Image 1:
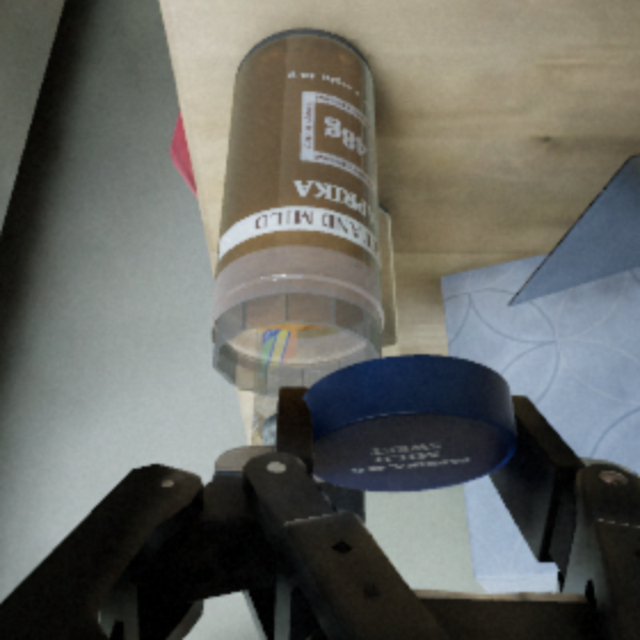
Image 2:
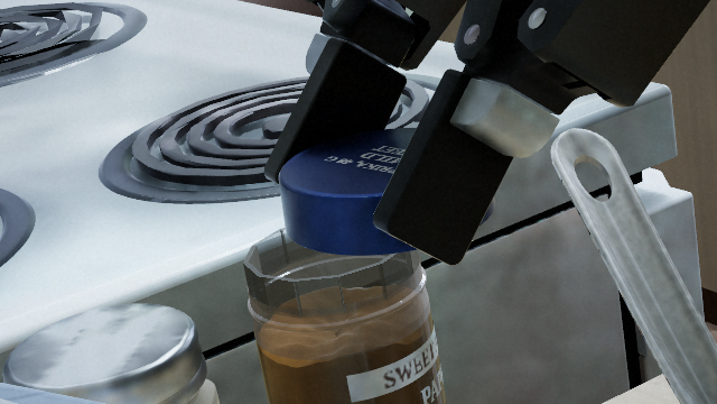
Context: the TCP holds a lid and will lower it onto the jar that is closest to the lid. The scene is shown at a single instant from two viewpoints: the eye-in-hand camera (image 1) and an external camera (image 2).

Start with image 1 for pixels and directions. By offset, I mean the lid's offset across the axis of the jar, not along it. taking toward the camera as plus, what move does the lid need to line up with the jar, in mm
-2.0 mm
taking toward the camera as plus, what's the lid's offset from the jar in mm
+2.0 mm
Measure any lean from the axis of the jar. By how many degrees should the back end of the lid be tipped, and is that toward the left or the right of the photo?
1.5°, toward the left.
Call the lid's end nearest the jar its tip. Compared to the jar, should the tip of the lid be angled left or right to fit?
Right.
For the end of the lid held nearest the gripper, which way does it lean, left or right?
right
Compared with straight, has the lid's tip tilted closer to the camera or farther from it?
Farther from the camera.
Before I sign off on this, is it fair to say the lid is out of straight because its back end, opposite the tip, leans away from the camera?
No
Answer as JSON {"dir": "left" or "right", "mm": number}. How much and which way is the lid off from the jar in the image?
{"dir": "right", "mm": 25.6}
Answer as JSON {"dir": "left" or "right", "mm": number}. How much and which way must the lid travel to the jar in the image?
{"dir": "left", "mm": 25.6}
